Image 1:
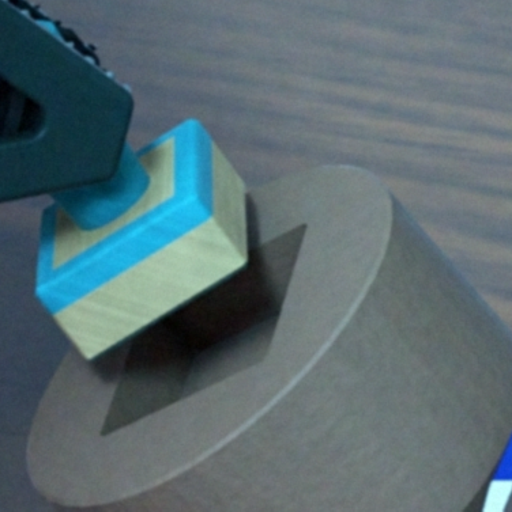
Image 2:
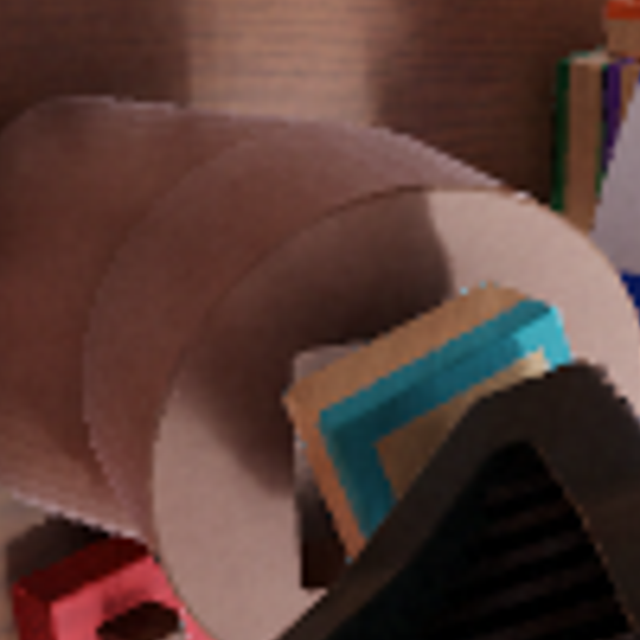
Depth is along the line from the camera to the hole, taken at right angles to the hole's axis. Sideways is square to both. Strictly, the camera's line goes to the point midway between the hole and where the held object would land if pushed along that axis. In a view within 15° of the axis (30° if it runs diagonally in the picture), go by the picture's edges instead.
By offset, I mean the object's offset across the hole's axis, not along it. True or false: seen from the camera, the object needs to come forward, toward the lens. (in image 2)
False
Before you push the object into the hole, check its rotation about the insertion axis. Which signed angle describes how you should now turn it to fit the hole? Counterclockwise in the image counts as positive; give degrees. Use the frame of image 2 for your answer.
-18°
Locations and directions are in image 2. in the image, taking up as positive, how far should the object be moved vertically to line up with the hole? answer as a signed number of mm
-2.6 mm
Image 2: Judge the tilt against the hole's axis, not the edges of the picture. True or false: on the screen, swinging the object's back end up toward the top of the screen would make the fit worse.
True
